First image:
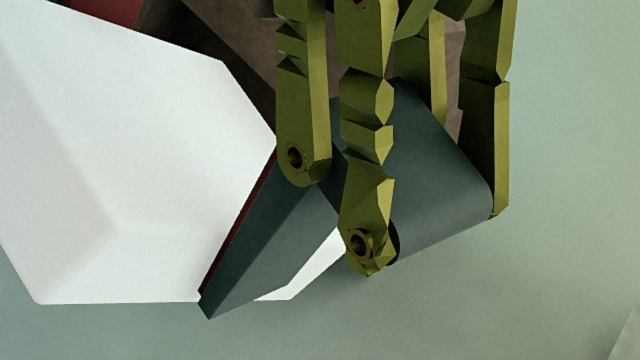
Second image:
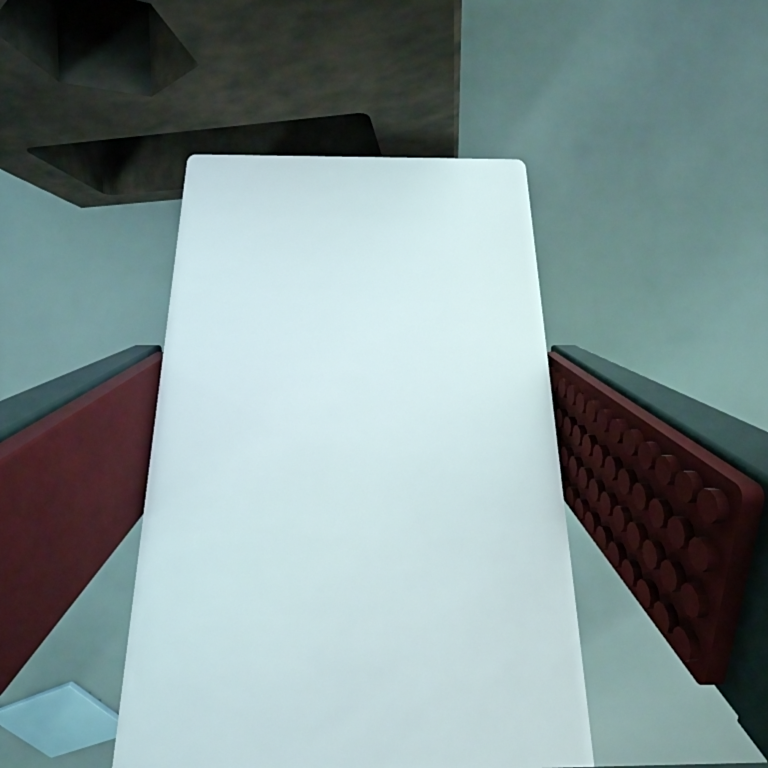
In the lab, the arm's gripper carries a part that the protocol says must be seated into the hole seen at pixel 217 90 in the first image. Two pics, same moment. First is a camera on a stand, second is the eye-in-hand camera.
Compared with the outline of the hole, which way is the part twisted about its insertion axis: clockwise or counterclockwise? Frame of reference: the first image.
It's twisted clockwise.

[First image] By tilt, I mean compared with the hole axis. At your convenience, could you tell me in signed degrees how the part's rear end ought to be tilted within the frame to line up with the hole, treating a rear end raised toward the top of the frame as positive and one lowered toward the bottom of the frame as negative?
-12°

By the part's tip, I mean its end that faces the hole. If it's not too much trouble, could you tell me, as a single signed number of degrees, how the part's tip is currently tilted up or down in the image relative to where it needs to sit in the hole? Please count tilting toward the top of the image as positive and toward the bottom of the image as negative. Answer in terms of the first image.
-12°

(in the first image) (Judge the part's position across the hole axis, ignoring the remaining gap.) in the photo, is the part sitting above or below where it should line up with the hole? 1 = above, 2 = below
2

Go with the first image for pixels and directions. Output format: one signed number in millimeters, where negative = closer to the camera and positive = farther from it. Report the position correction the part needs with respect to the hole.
14.4

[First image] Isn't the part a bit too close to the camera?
Yes

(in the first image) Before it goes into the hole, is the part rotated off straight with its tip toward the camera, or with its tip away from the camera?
It's rotated with its tip away from the camera.
